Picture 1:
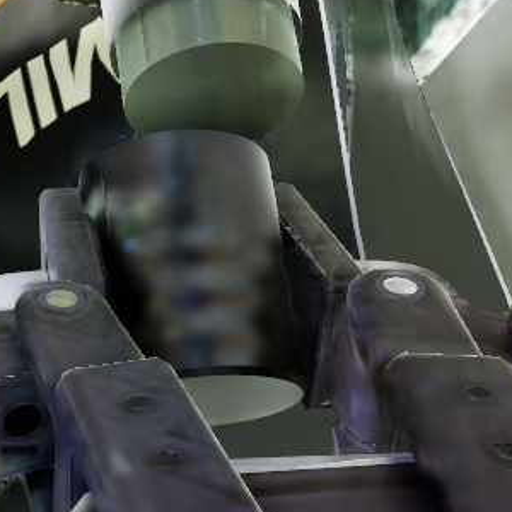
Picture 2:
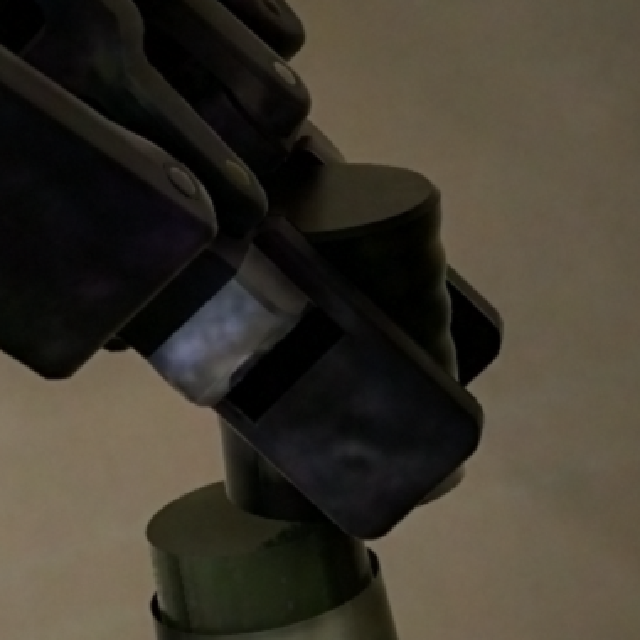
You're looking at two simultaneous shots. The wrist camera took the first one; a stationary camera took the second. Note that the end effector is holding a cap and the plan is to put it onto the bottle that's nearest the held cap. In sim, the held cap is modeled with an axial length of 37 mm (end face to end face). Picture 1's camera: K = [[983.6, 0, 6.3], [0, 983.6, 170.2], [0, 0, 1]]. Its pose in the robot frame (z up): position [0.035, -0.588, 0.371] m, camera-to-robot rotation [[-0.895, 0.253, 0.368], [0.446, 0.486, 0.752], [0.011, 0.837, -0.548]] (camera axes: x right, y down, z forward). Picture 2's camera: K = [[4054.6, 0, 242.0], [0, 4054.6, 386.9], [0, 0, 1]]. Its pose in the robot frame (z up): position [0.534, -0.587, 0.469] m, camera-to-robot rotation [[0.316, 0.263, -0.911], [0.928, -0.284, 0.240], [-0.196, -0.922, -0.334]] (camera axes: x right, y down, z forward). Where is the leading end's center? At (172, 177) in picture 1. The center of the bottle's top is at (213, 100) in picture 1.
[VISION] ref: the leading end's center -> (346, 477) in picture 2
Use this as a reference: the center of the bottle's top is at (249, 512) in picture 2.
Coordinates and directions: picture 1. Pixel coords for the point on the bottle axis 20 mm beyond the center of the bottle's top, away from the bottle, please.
(230, 212)
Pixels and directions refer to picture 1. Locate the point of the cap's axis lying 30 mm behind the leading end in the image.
(195, 354)
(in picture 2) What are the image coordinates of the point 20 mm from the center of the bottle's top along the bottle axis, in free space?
(218, 369)
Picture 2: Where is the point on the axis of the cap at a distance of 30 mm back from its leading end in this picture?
(322, 254)
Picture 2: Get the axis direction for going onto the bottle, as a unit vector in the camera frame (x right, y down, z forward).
[0.20, 0.92, 0.33]
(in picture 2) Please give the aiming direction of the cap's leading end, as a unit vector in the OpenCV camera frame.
[0.11, 0.94, 0.33]
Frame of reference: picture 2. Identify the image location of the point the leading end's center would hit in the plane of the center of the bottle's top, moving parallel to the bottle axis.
(353, 512)
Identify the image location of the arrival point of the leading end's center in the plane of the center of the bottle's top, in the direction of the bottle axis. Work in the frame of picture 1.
(169, 152)
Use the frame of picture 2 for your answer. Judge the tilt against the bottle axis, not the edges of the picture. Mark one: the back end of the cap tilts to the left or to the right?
right
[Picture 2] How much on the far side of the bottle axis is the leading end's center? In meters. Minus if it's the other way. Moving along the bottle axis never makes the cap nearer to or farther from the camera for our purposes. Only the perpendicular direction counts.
-0.007
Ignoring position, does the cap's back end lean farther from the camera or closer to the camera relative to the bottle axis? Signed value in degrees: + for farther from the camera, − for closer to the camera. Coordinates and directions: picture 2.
0
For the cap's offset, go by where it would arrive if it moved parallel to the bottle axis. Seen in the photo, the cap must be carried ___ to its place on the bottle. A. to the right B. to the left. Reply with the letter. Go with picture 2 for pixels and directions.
B
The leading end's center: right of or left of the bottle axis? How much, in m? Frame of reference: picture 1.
Left, 0.008 m
